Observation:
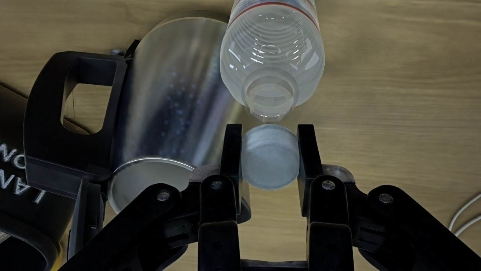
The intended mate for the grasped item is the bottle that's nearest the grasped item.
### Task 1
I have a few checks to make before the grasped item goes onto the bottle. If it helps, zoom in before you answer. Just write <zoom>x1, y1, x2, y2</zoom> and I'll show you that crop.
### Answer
<zoom>200, 70, 340, 210</zoom>
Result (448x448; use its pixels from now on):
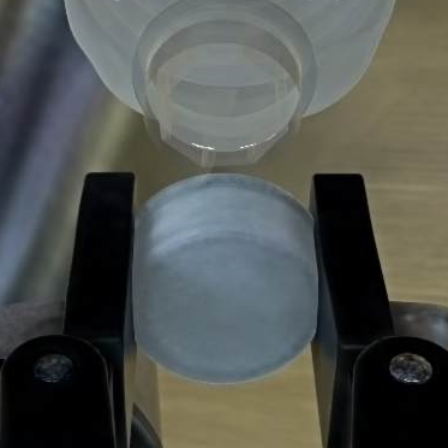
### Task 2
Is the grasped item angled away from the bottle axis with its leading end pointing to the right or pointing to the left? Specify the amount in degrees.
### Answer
3° left
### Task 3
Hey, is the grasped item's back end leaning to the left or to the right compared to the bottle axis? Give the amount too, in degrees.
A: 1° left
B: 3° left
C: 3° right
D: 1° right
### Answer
C
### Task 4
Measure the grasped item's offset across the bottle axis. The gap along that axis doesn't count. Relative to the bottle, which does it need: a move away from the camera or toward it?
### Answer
toward
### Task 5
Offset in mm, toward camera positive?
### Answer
-4.3 mm
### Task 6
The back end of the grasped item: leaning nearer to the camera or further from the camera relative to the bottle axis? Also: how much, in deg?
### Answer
4° nearer
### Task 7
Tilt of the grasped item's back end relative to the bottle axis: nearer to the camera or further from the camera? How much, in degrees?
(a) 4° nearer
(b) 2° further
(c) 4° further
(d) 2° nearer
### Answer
a
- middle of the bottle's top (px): (221, 113)
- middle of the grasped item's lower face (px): (221, 259)
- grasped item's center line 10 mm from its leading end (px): (223, 302)
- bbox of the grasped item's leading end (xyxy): [119, 172, 323, 339]
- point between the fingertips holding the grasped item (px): (220, 226)
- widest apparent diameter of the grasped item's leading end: 205 px
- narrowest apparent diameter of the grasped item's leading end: 166 px
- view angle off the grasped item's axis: 36°
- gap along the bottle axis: 30.9 mm
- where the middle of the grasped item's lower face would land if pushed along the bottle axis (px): (226, 136)
